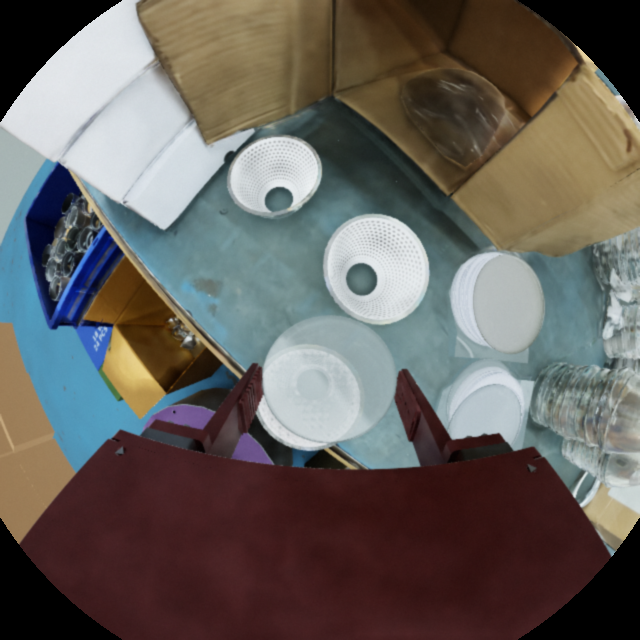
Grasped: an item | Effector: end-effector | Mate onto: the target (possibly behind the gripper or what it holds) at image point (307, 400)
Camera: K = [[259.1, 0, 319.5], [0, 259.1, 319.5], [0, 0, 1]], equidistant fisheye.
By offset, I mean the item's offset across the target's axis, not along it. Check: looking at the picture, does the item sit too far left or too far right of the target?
Too far right
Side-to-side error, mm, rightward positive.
14.5 mm
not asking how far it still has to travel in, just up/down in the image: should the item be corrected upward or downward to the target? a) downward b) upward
a
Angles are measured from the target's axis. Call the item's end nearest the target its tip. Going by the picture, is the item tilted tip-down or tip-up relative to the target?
tip-up
